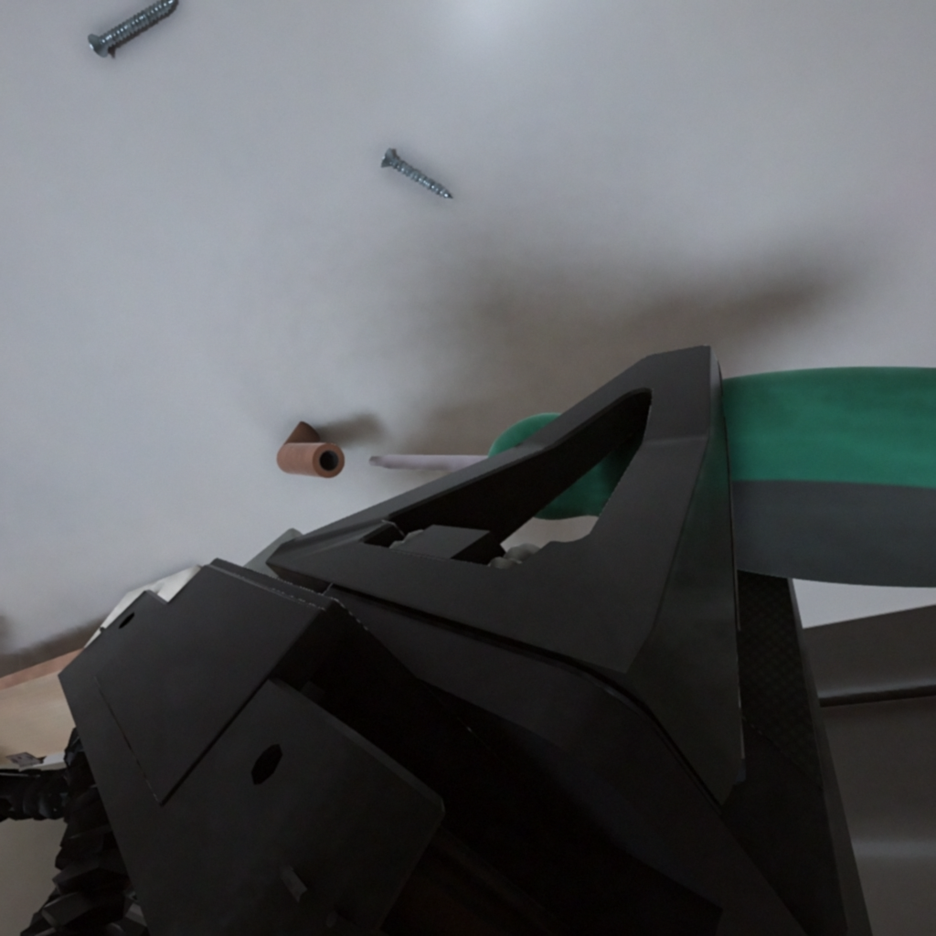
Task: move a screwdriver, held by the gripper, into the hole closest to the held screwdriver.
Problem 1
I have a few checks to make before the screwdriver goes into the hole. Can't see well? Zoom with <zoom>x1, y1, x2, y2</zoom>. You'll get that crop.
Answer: <zoom>270, 390, 420, 540</zoom>
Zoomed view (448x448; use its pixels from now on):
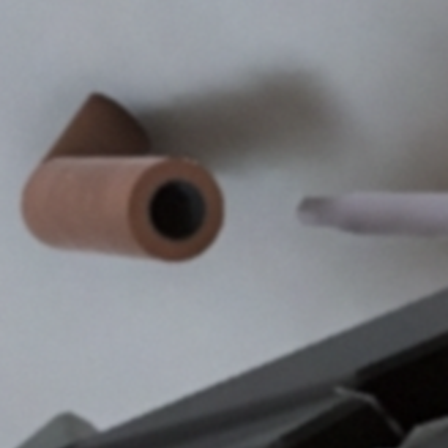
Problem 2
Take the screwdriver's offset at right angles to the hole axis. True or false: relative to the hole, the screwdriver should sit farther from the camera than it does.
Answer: False
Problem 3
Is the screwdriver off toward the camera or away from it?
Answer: away
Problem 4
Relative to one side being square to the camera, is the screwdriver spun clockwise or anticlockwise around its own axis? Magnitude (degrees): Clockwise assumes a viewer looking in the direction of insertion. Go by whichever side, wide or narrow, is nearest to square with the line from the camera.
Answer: 3° clockwise
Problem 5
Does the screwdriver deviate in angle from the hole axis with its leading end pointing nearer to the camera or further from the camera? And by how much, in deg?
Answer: 0°
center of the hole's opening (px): (177, 210)
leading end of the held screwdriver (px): (298, 212)
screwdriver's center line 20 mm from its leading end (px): (384, 213)
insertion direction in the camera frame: [-0.62, -0.03, 0.78]
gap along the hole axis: 27.0 mm
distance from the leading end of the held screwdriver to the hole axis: 3.8 mm
